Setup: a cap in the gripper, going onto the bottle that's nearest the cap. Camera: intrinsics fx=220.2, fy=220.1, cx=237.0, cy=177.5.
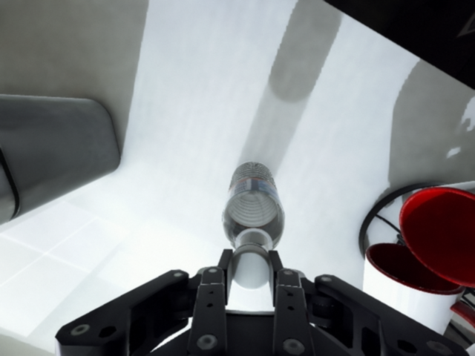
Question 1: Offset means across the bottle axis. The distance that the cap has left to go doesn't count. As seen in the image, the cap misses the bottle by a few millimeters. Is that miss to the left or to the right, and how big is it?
To the left, 2.5 mm
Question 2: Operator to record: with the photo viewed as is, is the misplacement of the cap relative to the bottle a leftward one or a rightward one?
Leftward
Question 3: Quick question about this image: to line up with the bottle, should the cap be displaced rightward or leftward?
It should be displaced rightward.
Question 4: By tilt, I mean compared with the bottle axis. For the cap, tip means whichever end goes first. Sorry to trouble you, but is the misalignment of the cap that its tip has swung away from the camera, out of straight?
Yes
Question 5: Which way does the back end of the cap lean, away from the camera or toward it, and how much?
Toward the camera, 15 degrees.
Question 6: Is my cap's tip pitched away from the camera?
Yes.
